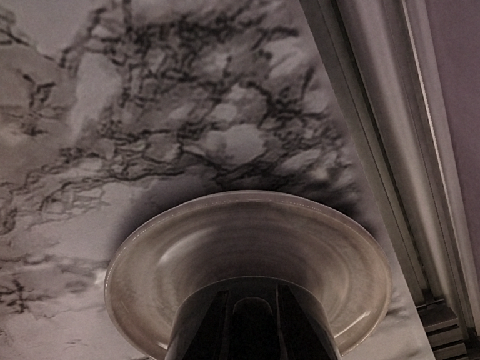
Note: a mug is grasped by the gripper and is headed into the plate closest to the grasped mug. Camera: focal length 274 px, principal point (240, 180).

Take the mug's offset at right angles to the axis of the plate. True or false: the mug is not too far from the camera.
True
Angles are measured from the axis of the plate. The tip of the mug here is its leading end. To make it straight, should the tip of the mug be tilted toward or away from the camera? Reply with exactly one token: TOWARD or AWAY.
AWAY
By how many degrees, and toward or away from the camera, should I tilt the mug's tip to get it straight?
3.6 degrees, away from the camera.
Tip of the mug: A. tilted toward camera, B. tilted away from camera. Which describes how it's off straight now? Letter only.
A
